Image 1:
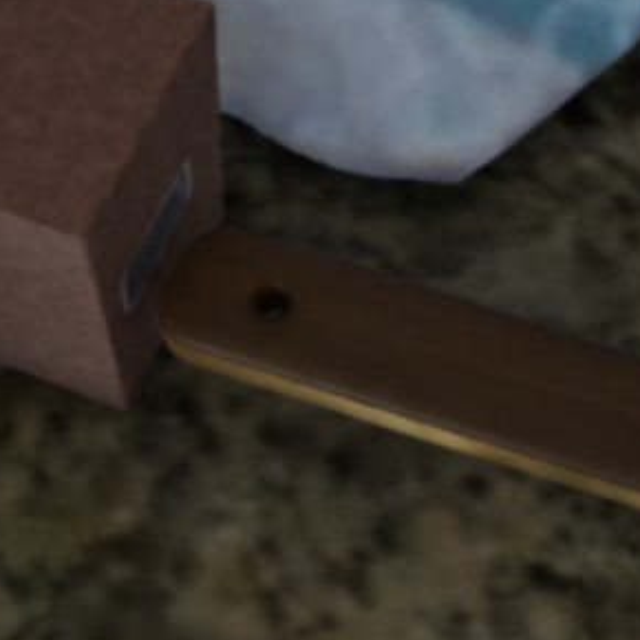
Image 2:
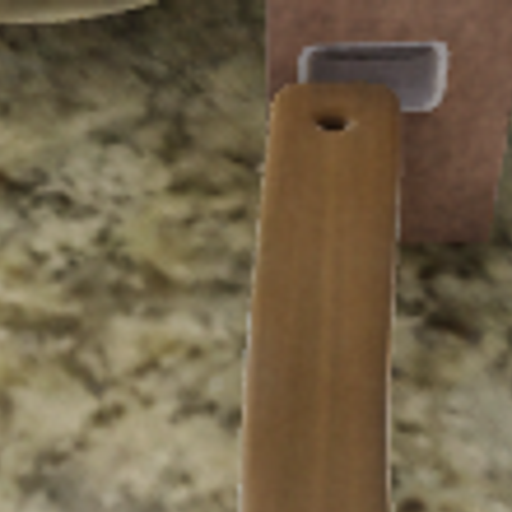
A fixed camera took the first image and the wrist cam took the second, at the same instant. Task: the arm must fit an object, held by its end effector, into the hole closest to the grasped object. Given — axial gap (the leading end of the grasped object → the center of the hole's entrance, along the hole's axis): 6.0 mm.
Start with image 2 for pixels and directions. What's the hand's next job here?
Tilt the object's back end 6 deg away from the camera, pivoting on its leading end. Move the object 7 mm right and 1 mm towards the camera. Then push it straight in.
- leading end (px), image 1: (173, 282)
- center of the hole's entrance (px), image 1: (157, 235)
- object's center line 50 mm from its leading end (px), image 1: (448, 370)
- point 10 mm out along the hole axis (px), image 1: (209, 254)
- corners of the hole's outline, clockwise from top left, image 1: (185, 162), (188, 197), (130, 309), (123, 278)
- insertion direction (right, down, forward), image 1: [-0.93, -0.33, 0.19]
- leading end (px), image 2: (335, 104)
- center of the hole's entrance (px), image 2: (371, 78)
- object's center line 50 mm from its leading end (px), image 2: (330, 237)
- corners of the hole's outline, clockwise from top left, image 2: (307, 49), (441, 45), (433, 107), (305, 110)
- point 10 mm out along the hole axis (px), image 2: (371, 108)
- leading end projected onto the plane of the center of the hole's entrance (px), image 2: (335, 87)
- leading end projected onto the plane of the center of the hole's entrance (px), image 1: (141, 271)
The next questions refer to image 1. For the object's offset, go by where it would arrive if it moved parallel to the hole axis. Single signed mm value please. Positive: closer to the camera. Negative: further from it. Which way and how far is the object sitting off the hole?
2
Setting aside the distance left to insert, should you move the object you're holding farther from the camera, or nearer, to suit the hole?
Farther
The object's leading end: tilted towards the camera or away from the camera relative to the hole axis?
away
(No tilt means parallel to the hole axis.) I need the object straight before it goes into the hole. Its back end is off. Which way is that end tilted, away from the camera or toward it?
Toward the camera.
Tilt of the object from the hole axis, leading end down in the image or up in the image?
down
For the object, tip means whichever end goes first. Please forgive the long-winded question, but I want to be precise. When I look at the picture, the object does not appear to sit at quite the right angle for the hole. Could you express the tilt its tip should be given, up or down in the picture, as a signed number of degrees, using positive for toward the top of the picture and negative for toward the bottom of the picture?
+2°
